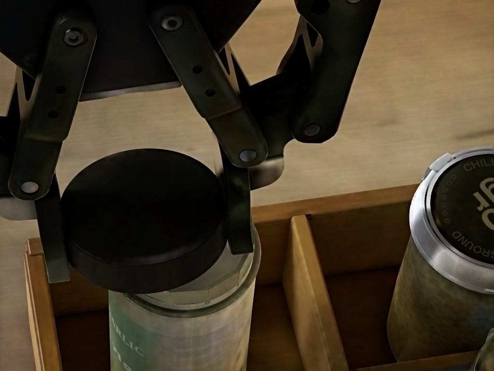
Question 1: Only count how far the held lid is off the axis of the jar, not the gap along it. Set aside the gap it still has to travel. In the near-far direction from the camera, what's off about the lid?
It's too near the camera.

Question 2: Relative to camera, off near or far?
Near

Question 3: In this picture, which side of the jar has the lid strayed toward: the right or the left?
It has strayed toward the left.

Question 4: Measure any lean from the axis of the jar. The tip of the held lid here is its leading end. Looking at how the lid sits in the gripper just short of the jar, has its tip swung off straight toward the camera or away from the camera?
Its tip has swung 11° toward the camera.

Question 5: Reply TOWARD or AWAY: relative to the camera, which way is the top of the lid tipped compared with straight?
AWAY

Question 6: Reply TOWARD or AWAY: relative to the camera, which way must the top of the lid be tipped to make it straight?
TOWARD

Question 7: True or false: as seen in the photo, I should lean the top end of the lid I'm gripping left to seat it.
False

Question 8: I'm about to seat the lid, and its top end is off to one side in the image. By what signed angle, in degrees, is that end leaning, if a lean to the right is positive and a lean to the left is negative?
-5°

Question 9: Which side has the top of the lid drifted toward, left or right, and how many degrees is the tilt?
Left, 5°
